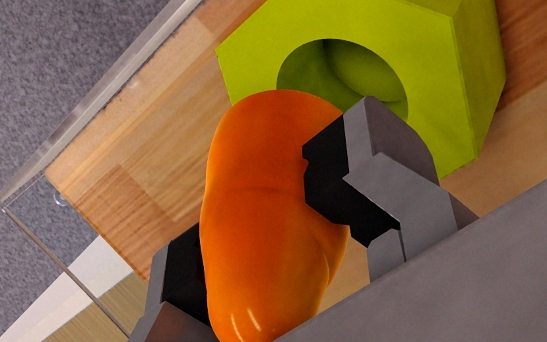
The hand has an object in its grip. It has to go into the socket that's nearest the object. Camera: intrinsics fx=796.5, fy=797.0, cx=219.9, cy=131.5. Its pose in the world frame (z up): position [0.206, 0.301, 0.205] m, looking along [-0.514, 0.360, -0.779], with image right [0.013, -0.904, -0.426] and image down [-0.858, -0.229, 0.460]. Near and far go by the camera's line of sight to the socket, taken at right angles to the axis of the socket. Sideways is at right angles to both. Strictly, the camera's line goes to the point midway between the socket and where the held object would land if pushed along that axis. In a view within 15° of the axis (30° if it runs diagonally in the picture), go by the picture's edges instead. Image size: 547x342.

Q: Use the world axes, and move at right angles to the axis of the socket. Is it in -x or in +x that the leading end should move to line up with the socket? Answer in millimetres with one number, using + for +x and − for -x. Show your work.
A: Move right ≈ 1.9 mm, along [-0.45, -0.90, 0.00]
Move away from the camera ≈ 1.0 mm, along [-0.90, 0.45, 0.00]
x: 1.9 × -0.45 + 1.0 × -0.9 = -1.8 mm
So: -1.8

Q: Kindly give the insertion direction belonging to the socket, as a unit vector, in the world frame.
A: [0.00, 0.00, -1.00]

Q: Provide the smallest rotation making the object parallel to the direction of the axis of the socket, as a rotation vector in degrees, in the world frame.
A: [-13, -1, 0]

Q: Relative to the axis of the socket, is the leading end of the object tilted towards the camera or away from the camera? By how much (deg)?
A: away, 7°

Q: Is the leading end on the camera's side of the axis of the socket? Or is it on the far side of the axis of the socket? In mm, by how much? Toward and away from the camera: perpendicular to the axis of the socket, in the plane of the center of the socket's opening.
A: camera's side, 1.0 mm

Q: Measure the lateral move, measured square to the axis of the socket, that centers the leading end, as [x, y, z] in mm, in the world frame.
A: [-1.7, -1.3, 0.0]

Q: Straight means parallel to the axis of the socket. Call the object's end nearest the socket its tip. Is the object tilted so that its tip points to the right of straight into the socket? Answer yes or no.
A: no

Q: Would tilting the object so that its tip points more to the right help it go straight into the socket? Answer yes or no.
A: yes

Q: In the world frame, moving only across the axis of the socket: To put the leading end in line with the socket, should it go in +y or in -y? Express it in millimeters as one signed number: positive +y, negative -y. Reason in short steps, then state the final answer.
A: Move right ≈ 1.9 mm, along [-0.45, -0.90, 0.00]
Move away from the camera ≈ 1.0 mm, along [-0.90, 0.45, 0.00]
y: 1.9 × -0.9 + 1.0 × 0.45 = -1.3 mm
So: -1.3
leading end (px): [289, 156]
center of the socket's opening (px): [339, 102]
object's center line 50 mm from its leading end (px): [242, 324]
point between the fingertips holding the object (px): [282, 191]
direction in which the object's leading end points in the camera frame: [0.21, -0.48, 0.85]
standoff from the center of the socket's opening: 29.8 mm
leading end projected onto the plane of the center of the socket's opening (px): [335, 94]
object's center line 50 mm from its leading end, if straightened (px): [173, 311]
